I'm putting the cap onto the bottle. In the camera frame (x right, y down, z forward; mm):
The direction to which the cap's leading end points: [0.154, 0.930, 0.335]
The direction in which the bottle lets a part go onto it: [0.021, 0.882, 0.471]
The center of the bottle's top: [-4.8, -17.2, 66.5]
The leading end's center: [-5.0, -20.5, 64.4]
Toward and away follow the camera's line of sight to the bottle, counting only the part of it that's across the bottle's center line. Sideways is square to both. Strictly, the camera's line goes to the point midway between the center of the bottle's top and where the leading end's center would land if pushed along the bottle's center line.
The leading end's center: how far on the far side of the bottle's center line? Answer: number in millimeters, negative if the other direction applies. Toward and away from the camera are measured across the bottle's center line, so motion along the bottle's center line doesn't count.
-0.2
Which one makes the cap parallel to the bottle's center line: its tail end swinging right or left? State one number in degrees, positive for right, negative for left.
7
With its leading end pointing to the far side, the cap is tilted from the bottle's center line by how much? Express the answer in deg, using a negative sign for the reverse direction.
-9
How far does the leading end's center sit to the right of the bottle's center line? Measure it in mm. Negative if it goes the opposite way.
-0.2
